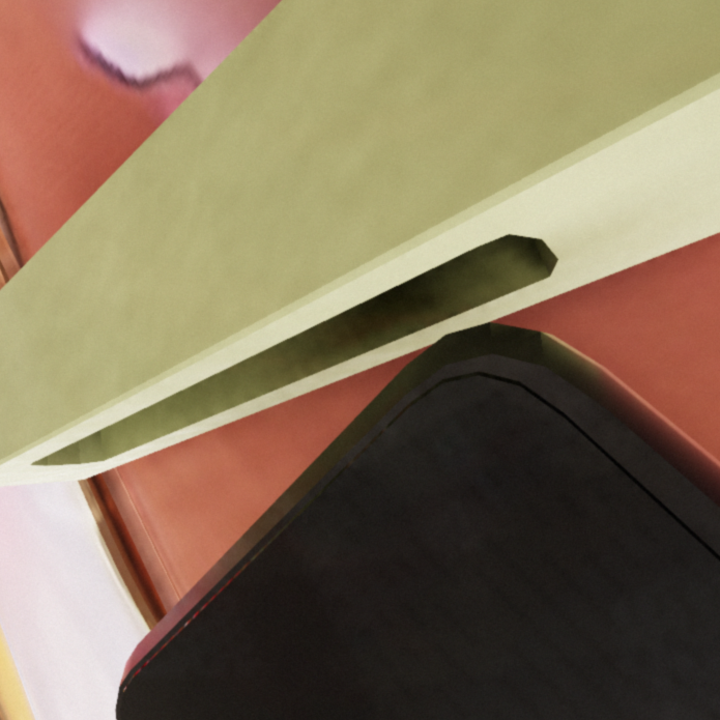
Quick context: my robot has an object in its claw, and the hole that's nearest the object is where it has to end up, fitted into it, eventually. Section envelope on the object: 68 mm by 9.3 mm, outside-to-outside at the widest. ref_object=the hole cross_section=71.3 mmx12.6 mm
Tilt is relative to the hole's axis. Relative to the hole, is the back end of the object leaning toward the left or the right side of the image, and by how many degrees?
Toward the right side, 20.3 degrees

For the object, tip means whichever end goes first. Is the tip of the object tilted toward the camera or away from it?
away

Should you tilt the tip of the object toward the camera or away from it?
toward

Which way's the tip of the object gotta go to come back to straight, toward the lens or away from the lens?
Toward

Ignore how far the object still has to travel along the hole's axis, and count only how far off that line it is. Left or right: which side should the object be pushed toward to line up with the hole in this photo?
left

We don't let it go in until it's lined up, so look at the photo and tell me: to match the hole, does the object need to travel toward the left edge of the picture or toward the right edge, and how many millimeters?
Toward the left edge, 1.6 mm
